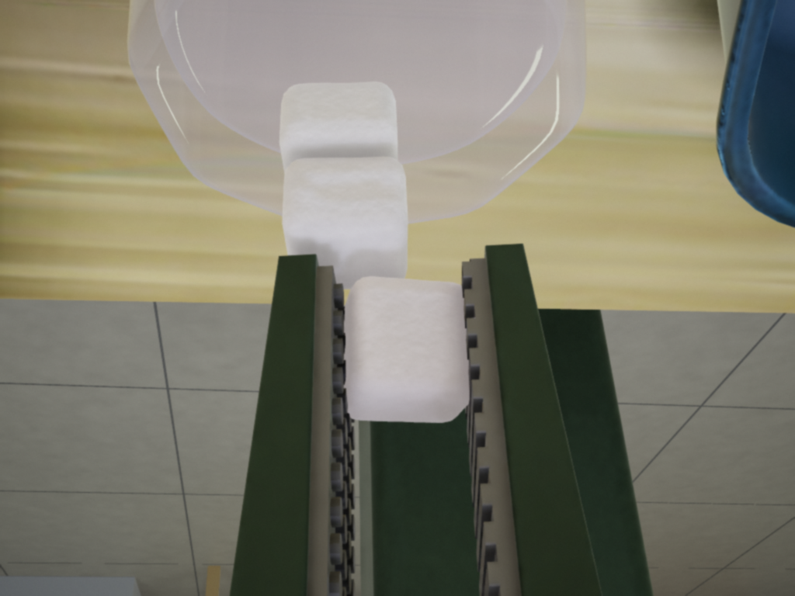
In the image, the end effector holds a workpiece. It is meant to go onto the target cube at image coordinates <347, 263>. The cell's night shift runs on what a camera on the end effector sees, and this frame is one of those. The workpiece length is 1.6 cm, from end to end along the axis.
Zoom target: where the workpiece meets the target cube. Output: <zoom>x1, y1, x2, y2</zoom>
<zoom>90, 120, 500, 530</zoom>
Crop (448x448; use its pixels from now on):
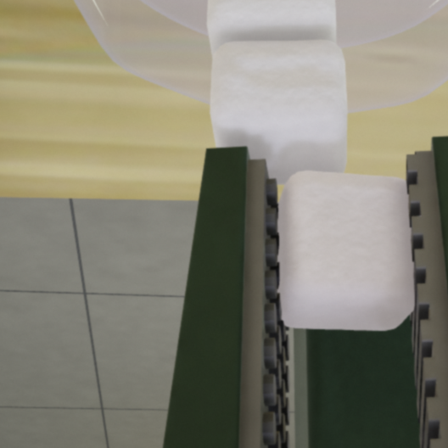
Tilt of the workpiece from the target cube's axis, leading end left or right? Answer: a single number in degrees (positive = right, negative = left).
0.0
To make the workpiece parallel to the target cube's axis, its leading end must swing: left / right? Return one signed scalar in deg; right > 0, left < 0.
0.0
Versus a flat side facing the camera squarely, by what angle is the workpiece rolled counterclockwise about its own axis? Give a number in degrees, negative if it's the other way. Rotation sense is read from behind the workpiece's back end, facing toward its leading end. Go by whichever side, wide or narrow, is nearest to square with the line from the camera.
-12.9
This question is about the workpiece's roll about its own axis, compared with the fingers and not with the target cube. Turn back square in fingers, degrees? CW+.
-14.0°
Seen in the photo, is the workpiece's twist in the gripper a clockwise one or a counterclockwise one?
It's a clockwise twist.
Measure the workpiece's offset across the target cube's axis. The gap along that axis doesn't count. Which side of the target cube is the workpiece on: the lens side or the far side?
the far side
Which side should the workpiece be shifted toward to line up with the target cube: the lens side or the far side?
the lens side
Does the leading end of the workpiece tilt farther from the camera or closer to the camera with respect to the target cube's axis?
closer
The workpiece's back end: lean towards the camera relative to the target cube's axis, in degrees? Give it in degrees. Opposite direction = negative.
-6.3
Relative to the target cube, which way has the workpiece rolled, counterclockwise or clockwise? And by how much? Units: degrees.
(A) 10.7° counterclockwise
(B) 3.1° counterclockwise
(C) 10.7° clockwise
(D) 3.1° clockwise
C
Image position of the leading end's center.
[343, 190]
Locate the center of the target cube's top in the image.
[281, 156]
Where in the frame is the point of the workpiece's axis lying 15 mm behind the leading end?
[348, 306]
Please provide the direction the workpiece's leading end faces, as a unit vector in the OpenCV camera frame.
[-0.03, -0.89, 0.46]
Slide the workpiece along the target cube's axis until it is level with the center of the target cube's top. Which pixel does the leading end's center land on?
[342, 167]
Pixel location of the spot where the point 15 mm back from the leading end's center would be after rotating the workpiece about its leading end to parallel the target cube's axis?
[348, 300]
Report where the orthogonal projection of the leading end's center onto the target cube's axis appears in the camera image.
[281, 179]
